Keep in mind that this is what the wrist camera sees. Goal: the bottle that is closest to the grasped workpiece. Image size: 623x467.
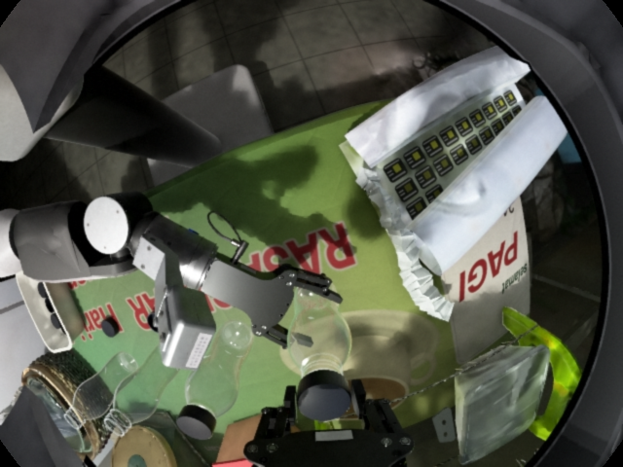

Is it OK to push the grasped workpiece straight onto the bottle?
No. Tilt the grasped workpiece's rear end 4° away from the viewer, pivoting on its leading end. Then push it straight on.
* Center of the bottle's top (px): [323, 384]
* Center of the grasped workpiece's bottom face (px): [323, 389]
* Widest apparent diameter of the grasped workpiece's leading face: 52 px
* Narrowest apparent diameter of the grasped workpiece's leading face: 38 px
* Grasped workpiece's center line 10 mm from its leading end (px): [323, 397]
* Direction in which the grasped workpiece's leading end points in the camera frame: [-0.01, -0.06, 1.00]
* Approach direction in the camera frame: [-0.02, -0.14, 0.99]
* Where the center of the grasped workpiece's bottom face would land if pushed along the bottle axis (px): [322, 384]
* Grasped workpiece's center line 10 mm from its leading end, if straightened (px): [324, 397]
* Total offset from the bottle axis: 0.3 mm
